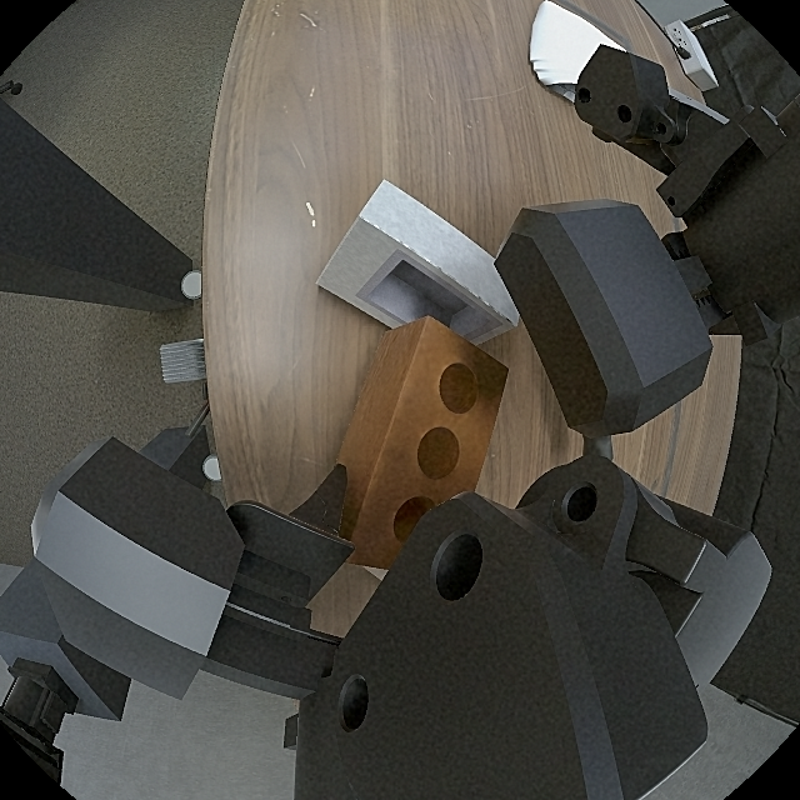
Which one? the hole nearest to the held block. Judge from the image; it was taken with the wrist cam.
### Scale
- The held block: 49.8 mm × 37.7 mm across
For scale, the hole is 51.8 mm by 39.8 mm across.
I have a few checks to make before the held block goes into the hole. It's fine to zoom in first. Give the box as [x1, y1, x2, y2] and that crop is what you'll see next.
[240, 130, 700, 590]
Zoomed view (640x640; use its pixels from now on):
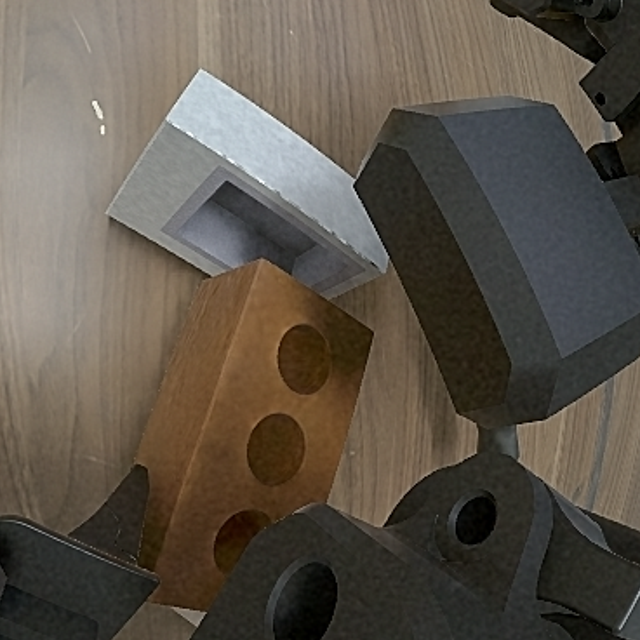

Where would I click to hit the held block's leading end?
(286, 304)

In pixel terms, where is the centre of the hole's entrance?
(258, 247)

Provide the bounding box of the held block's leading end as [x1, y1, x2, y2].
[199, 256, 375, 340]

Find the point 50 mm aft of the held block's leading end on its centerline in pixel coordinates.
(240, 448)

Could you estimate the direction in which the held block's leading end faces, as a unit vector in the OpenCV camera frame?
[0.32, -0.92, 0.21]

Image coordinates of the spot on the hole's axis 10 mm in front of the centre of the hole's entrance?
(250, 269)

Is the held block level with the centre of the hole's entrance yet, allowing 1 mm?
No

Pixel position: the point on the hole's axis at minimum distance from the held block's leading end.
(242, 290)

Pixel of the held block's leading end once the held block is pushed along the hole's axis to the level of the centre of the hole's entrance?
(300, 260)

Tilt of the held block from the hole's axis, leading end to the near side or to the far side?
Near side

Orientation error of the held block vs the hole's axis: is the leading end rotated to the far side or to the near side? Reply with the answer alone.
Near side

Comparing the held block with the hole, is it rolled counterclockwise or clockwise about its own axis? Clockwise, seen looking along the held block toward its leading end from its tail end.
Clockwise

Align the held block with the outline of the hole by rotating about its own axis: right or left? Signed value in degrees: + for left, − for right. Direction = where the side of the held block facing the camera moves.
5

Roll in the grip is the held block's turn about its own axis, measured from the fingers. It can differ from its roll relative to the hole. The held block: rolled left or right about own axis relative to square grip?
Right

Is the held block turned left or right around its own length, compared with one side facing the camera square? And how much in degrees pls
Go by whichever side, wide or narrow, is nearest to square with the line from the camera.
Right, 33°

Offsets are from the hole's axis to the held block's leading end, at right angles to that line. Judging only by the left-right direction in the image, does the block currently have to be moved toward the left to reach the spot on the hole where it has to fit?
Yes

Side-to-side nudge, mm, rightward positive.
-15.5 mm
